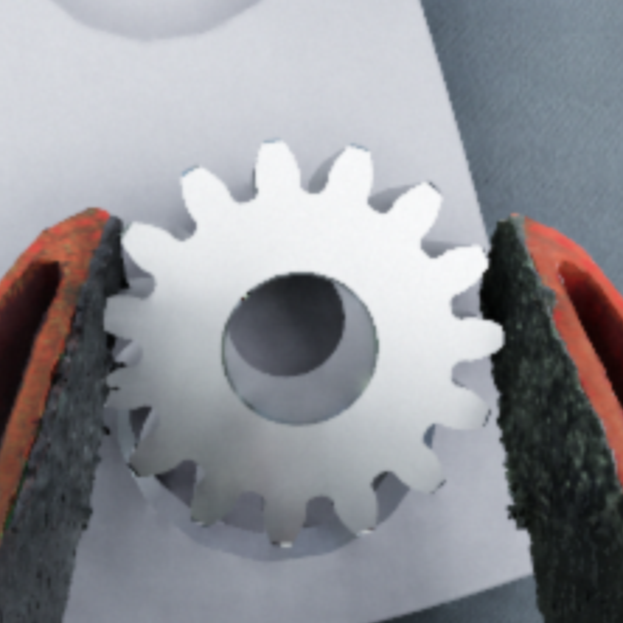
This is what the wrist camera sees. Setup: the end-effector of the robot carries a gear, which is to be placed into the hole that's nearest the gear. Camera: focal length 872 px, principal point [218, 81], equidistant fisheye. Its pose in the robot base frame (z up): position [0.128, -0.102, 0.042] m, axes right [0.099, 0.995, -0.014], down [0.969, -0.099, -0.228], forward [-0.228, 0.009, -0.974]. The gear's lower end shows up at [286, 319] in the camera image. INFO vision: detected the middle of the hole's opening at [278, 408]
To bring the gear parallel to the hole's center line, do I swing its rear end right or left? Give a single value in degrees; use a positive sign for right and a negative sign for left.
+0.3
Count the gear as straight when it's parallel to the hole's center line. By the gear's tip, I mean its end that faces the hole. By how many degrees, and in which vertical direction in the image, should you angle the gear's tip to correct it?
4.5° down
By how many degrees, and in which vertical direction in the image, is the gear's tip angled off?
4.5° up
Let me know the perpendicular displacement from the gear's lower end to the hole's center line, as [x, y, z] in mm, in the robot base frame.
[13.2, -1.6, 0.0]
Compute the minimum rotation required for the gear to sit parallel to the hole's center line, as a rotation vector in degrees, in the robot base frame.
[-1, -4, 0]
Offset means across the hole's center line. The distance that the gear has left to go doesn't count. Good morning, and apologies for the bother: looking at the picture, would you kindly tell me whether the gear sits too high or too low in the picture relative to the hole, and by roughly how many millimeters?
Too high, by 13 mm
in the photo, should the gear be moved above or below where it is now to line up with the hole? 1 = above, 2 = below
2
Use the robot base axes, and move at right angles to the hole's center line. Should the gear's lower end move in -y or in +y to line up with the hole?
-y
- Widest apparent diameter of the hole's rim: 323 px
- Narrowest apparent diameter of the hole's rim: 310 px
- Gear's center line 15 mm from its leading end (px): [293, 335]
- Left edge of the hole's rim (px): [114, 407]
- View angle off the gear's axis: 7.7 degrees
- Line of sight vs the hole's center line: 8.9 degrees
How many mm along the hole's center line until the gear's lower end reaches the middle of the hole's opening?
Can't tell exactly from nearly end-on: roughly 3 to 16 mm. A side view would settle it.
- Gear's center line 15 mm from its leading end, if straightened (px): [294, 325]
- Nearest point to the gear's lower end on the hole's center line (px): [283, 421]
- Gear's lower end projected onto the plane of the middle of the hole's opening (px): [280, 315]
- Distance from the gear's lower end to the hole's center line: 13 mm
